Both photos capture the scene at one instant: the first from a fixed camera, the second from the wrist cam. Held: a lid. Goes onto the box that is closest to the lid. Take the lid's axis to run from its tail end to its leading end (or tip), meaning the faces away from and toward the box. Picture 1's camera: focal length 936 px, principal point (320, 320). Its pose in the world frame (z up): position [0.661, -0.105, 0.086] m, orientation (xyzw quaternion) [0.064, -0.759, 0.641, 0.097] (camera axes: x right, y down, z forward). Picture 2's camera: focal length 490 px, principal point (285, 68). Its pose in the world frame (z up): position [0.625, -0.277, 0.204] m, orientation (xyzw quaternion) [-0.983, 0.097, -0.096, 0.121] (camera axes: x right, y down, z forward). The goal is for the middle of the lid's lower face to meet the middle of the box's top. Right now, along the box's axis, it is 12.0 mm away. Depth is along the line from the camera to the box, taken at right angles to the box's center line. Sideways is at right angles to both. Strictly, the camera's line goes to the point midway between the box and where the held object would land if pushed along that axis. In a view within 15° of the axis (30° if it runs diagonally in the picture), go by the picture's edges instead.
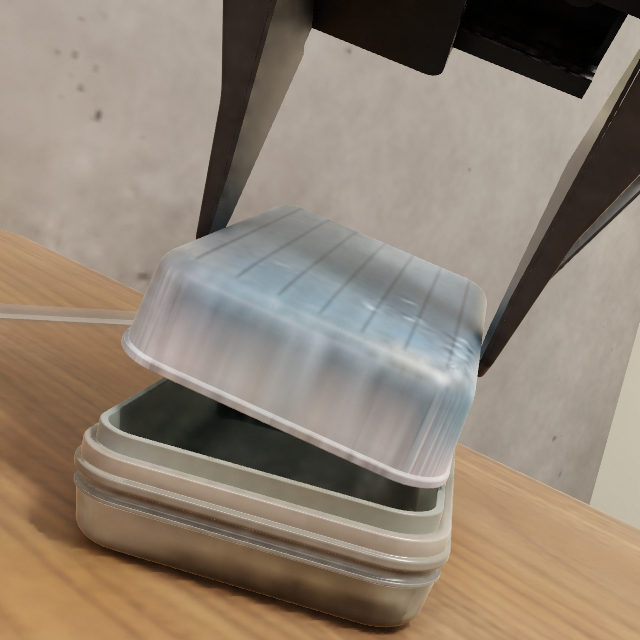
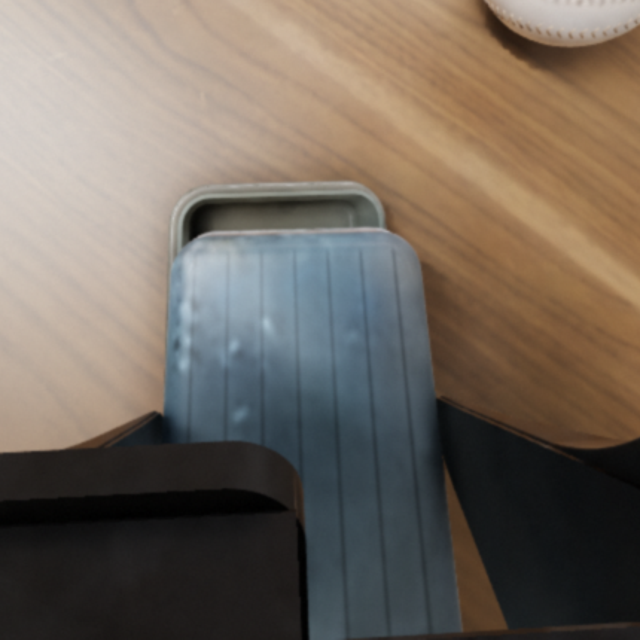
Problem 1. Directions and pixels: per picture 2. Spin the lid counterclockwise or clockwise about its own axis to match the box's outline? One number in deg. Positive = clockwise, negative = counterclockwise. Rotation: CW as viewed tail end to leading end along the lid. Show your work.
Across its leading end, its midline runs from (168, 444) to (430, 435)
Matched to the box, that would run from (168, 446) to (430, 433)
So it's rolled about 1° clockwise
Final answer: -1

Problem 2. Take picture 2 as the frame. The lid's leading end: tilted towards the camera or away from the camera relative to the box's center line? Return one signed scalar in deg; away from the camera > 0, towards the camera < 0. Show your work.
Leading end at (299, 439)
20 mm back along its center line: (302, 467)
If it were straight, that would be at (314, 475)
The difference has a component of 13.7 px towards the camera
At about 4.28 px/mm, that's 13.7 / 4.28 = 3.2 mm
Its tail end leans asin(3.2 / 20) = 9° that way, so its leading end points away from the camera
Final answer: 9

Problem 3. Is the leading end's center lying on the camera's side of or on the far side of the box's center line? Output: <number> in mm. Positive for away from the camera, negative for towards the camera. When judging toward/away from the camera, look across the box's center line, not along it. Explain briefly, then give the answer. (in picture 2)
Picture 2: leading end at (299, 439), box at (288, 371)
Picture 1: leading end at (323, 353), box at (307, 408)
Let g be the gap along the axis, d the offset away from picture 2's camera, and s the offset to the right in picture 2
s ≈ -5.4 mm
In picture 2 it looks 16.6 mm out along the axis: 0.33 g + 0.94 d + 0.04 s = 16.6
In picture 1 it looks 15.3 mm out along the axis: 0.97 g + 0.24 d - 0.08 s = 15.3
Solving: g = 11.9 mm, d = 13.7 mm
Final answer: 13.7
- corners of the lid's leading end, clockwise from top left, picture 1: (101, 349), (251, 261), (468, 356), (442, 504)
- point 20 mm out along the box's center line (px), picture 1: (325, 333)
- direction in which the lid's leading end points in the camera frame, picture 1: [-0.36, 0.89, 0.28]
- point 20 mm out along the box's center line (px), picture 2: (300, 394)
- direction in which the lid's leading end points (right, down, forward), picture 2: [0.00, 0.35, 0.94]
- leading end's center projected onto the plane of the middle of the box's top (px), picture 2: (292, 422)
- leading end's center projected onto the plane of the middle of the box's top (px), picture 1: (313, 395)
